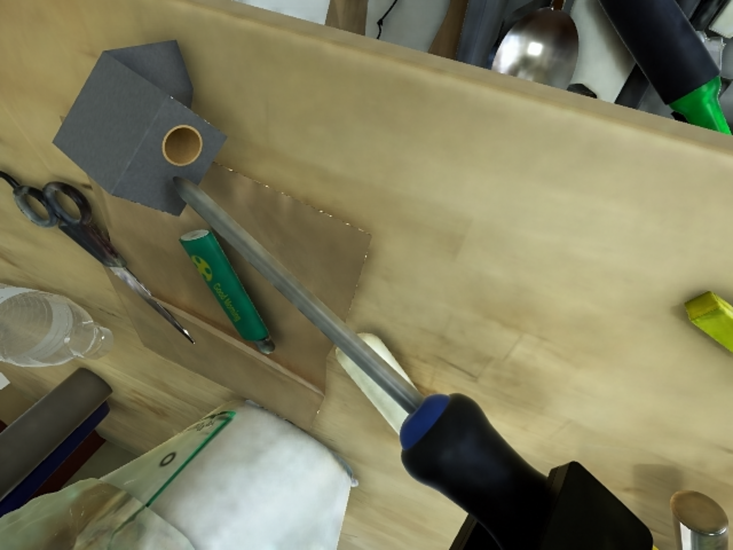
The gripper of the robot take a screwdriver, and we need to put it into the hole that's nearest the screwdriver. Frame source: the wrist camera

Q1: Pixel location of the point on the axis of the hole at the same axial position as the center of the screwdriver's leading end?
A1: (191, 152)
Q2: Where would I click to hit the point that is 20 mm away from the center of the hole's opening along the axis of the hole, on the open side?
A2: (222, 174)
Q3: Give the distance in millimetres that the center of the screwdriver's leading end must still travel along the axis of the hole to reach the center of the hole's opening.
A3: 5 mm
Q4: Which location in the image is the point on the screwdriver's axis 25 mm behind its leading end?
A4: (226, 226)
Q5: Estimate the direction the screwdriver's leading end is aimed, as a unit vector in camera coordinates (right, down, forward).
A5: [-0.73, -0.65, 0.19]
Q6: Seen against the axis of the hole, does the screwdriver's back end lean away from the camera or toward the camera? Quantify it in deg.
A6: Away, 8.4 deg
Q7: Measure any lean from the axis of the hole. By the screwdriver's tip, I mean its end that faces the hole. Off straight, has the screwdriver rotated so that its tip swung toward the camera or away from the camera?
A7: Toward the camera
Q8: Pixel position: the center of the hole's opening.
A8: (183, 146)
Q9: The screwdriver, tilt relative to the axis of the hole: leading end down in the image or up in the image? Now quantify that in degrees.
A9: Up, 5.2 deg
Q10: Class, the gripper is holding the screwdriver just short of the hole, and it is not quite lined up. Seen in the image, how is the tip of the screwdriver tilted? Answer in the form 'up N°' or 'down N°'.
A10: up 5.2°
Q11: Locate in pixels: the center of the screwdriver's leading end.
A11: (174, 177)
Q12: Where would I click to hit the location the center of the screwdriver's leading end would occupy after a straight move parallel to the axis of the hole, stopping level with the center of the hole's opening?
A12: (166, 171)
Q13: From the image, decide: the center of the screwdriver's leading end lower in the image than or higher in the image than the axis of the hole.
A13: Lower
